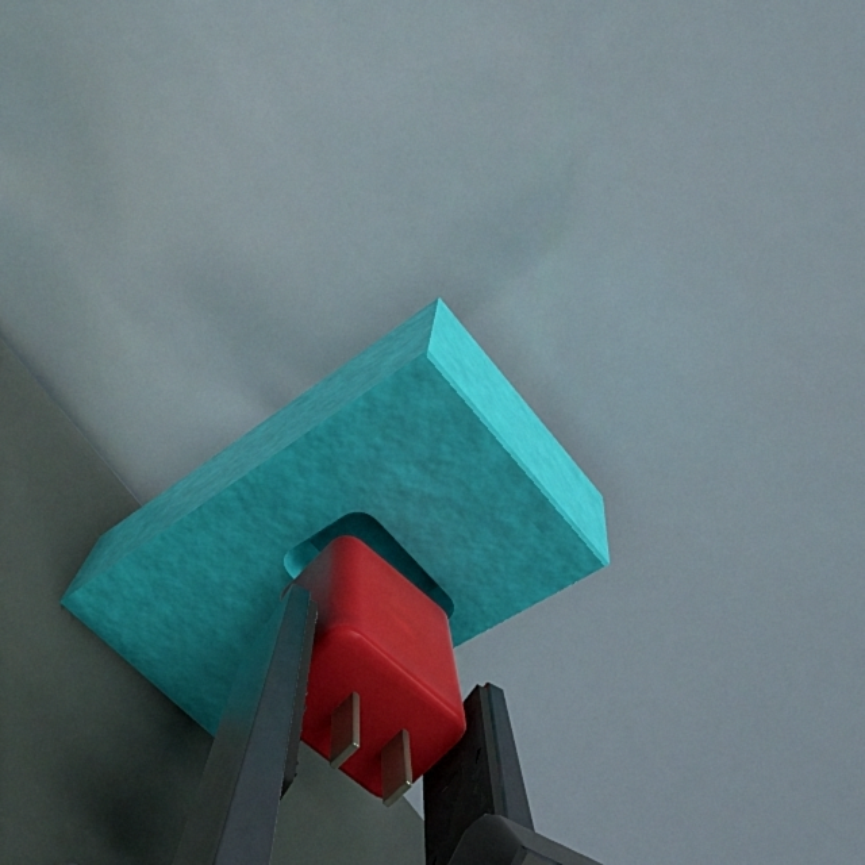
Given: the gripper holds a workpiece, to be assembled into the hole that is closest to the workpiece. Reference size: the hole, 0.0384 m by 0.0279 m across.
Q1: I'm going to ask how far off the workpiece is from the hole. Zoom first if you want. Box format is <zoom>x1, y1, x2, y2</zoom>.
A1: <zoom>120, 345, 640, 865</zoom>
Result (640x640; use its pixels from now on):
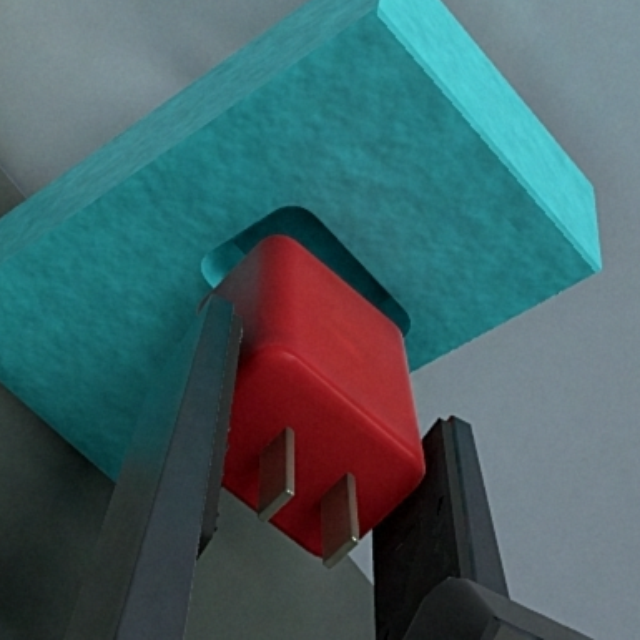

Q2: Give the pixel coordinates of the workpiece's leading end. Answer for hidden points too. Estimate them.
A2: x=300, y=324

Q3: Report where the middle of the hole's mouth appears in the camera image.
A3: x=306, y=296

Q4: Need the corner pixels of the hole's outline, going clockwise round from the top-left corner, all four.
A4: x=189, y=264, x=297, y=196, x=421, y=327, x=314, y=387

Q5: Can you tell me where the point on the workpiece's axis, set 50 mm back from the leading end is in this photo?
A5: x=302, y=473

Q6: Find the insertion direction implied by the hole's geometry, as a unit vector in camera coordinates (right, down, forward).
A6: [0.09, -0.50, 0.86]

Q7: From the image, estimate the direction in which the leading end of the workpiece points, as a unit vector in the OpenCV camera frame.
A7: [-0.07, -0.30, 0.95]

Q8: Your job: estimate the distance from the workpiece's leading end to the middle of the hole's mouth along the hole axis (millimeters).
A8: 6 mm

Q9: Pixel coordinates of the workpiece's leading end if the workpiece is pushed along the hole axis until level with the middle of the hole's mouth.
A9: x=305, y=303

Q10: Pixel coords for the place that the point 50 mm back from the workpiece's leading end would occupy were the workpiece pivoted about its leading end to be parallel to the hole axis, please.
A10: x=255, y=528

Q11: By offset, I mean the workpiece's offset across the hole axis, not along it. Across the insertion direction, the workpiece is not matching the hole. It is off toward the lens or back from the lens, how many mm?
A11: Back from the lens, 2 mm.

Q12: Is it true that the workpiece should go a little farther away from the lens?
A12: No

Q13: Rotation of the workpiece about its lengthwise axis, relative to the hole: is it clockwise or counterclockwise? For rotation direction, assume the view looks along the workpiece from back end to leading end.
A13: Counterclockwise

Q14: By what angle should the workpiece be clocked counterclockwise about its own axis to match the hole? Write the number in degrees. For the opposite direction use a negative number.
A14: -8

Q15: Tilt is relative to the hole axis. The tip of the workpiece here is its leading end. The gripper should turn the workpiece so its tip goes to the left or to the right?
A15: So the tip goes to the right.

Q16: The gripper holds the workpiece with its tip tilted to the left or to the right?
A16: The tip is tilted to the left.

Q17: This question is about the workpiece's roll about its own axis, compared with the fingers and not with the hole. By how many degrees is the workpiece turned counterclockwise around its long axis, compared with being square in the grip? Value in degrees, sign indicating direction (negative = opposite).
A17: -12

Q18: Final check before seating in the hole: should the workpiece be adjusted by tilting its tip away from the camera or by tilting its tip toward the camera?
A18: It should be adjusted by tilting its tip 14° toward the camera.

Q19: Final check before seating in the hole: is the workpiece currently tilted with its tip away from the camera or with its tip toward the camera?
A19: It is tilted with its tip 14° away from the camera.
